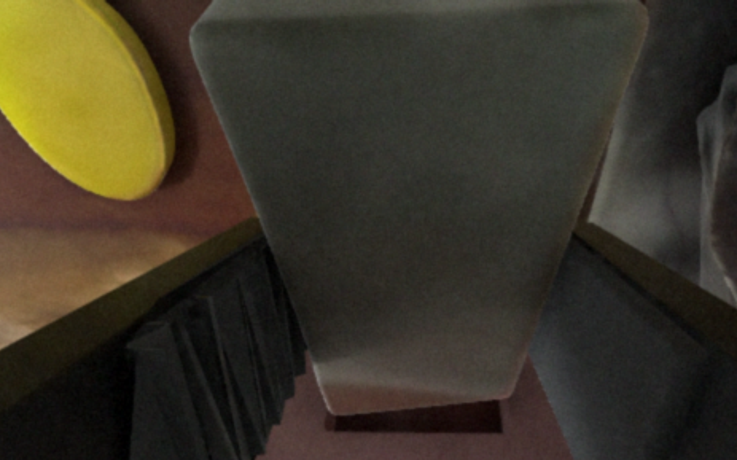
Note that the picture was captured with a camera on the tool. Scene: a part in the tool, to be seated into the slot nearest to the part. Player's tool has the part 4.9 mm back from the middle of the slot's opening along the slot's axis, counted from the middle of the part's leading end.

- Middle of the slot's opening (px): x=418, y=399
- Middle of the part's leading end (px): x=418, y=379
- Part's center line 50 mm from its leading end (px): x=417, y=231
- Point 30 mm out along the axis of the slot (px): x=416, y=326
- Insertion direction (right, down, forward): [-0.01, 0.68, 0.73]
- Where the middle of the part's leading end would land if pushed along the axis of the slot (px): x=418, y=389
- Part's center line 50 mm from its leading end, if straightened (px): x=415, y=219

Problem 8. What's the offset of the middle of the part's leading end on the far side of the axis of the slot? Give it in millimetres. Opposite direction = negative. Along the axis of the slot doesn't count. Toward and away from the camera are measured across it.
3.1

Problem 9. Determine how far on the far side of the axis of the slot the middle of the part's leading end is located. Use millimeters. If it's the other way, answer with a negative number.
3.1

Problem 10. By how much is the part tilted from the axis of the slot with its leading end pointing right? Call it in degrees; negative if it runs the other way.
0

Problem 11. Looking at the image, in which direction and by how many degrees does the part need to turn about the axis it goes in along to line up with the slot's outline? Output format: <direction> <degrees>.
clockwise 7

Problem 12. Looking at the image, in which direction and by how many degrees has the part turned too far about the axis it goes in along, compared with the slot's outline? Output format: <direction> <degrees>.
counterclockwise 7

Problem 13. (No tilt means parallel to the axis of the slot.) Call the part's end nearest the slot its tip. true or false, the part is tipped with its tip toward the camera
false
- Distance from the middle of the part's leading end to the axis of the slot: 3.1 mm
